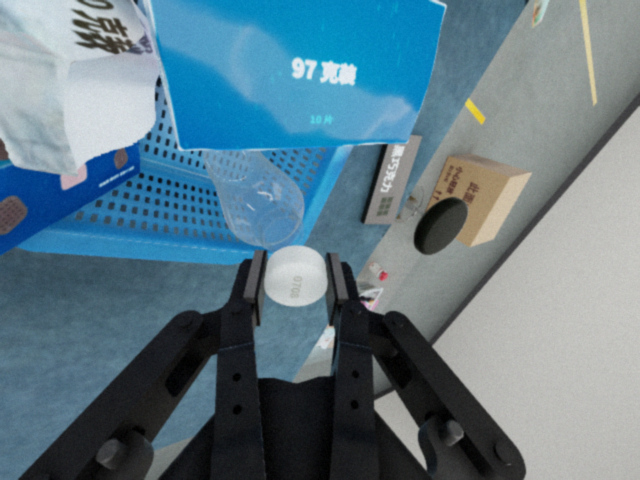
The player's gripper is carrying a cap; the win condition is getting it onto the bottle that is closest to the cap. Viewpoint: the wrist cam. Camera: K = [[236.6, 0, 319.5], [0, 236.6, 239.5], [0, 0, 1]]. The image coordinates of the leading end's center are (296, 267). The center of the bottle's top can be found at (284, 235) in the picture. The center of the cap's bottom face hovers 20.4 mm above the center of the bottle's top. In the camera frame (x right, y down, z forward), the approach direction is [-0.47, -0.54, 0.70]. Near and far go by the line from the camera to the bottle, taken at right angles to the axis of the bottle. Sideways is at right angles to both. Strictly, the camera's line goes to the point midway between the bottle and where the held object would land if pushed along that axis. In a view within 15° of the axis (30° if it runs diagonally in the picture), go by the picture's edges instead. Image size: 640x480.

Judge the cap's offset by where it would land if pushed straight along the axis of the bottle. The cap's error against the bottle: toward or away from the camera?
Away
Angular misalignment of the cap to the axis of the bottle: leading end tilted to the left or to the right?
right
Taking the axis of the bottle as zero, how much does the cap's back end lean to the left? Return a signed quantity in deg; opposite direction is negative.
+22
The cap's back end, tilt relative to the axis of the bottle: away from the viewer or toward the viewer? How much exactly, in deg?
10 degrees toward
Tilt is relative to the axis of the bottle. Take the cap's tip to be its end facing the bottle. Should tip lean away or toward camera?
toward
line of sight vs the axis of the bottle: 40 degrees
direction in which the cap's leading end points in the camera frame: [-0.07, -0.60, 0.80]
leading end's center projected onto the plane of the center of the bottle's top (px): (284, 248)
